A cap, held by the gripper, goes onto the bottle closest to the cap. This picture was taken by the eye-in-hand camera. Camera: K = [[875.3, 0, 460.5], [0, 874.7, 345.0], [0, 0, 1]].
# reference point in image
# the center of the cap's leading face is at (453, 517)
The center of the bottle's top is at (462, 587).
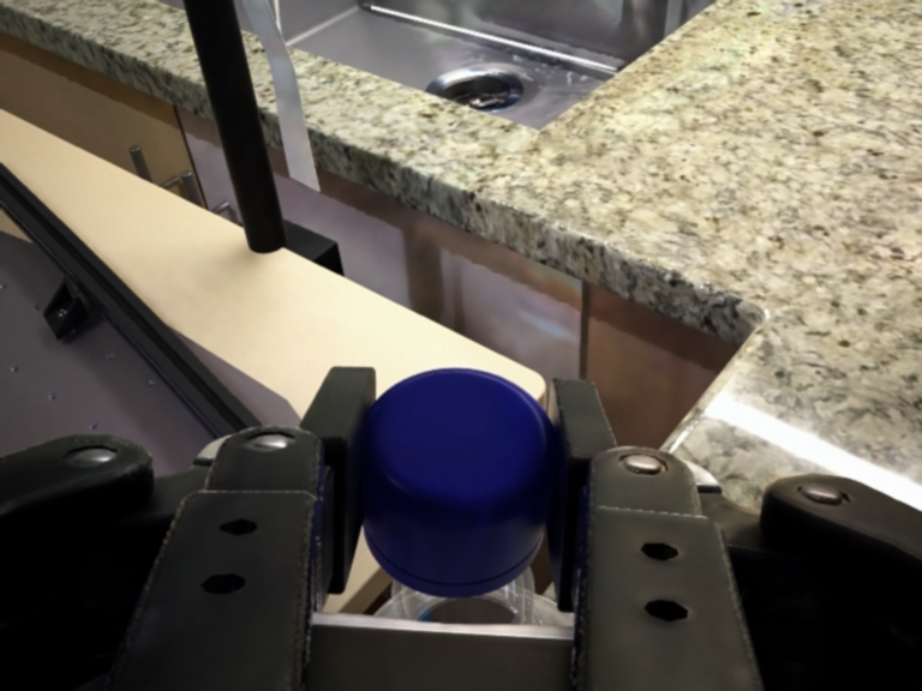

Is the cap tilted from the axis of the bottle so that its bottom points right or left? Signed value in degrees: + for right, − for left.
-6

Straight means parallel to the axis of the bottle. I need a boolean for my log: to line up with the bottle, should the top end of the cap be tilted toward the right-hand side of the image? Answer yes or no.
no

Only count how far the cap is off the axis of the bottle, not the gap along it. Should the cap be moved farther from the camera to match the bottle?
No

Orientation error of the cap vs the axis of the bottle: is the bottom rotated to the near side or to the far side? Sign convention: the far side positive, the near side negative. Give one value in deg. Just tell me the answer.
1
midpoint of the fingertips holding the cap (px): (458, 431)
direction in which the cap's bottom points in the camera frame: [-0.04, 0.72, 0.69]
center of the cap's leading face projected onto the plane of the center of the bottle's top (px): (460, 574)
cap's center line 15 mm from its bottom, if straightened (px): (446, 460)
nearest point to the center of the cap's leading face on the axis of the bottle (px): (455, 530)
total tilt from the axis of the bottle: 6°
